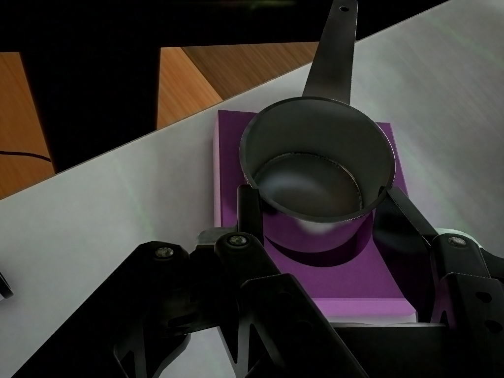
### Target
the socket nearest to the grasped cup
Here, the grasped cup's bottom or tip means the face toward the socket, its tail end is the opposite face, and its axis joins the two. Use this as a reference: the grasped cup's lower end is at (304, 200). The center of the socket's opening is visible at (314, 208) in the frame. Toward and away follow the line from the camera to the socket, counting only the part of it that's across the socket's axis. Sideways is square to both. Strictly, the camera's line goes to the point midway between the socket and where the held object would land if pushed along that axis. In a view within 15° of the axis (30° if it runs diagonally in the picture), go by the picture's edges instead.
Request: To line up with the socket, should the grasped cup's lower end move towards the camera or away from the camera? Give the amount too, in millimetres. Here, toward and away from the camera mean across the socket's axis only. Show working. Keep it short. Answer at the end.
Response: Bottom at (304, 200), socket at (314, 208)
Gap along the axis ≈ 8.1 mm
Pushed straight in, it lands at (299, 209)
Its miss has a component of 8.5 px towards the camera
Scale that way ≈ 2.0 px/mm
Offset = 8.5 / 2.0 = 4.2 mm
So: away, 4.2 mm

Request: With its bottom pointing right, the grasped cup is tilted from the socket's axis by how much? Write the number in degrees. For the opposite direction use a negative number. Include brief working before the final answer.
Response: Bottom at (304, 200)
30 mm back along its center line: (317, 155)
If it were straight, that would be at (328, 158)
The difference has a component of 11.4 px left
At about 2.86 px/mm, that's 11.4 / 2.86 = 4.0 mm
Its tail end leans asin(4.0 / 30) = 8° that way, so its bottom points right
So: 8
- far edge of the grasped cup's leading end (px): (329, 159)
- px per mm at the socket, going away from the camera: 2.0
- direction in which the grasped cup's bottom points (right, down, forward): [-0.05, 0.55, 0.84]
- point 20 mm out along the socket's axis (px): (329, 184)
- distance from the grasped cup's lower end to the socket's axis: 6.6 mm
